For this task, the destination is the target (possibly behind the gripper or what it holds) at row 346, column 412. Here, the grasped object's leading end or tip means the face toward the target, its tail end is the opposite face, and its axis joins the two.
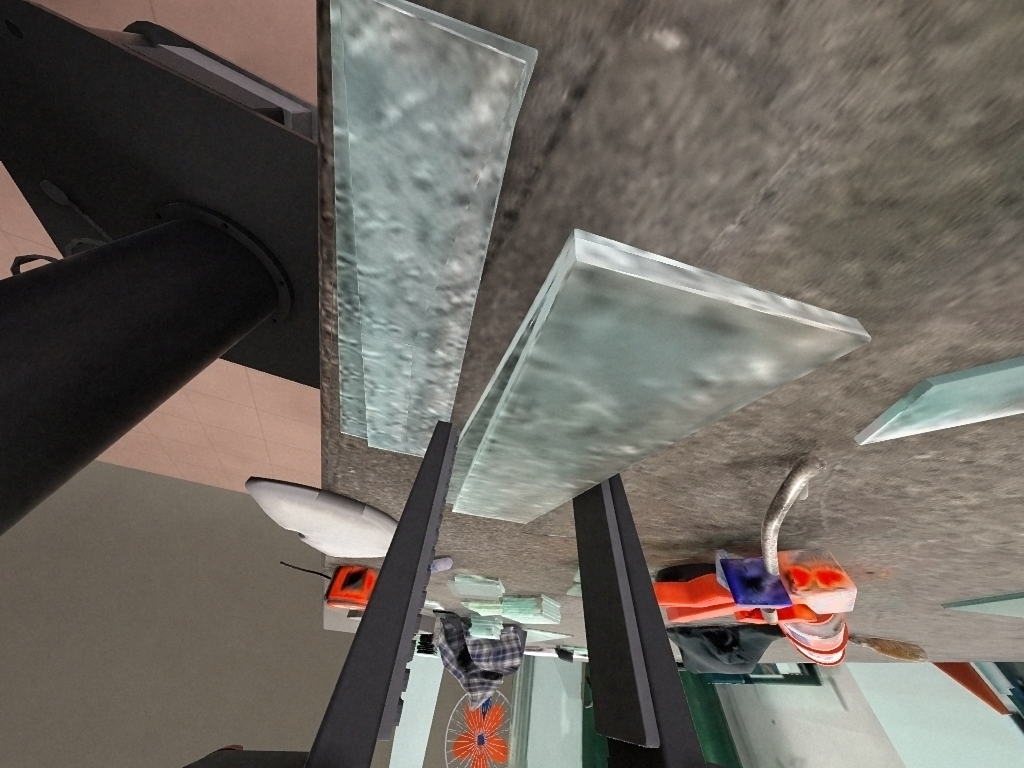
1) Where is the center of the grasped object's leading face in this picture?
[513, 454]

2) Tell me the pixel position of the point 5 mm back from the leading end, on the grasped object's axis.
[511, 468]

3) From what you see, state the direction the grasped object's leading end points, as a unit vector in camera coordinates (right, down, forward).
[0.10, -0.82, 0.56]

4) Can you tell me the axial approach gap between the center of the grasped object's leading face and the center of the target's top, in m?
0.028 m

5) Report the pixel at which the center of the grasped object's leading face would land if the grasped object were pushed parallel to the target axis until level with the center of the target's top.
[517, 393]

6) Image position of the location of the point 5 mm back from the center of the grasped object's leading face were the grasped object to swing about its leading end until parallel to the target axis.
[512, 467]

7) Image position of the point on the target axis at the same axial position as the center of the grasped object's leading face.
[382, 405]

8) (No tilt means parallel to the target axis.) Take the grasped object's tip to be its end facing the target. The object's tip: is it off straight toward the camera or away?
Toward, by 11°.

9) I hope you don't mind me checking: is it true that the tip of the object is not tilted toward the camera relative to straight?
No

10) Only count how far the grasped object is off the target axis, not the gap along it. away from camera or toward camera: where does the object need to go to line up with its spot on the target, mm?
toward camera, 10 mm

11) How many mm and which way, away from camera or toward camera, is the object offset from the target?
10 mm away from the camera.

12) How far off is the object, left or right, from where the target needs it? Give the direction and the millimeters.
43 mm right

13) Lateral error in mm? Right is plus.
43 mm

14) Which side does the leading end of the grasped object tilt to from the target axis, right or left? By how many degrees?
left, 1°

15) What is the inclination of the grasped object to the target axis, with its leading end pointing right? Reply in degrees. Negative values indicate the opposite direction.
-1

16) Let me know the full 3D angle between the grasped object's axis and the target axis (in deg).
11°
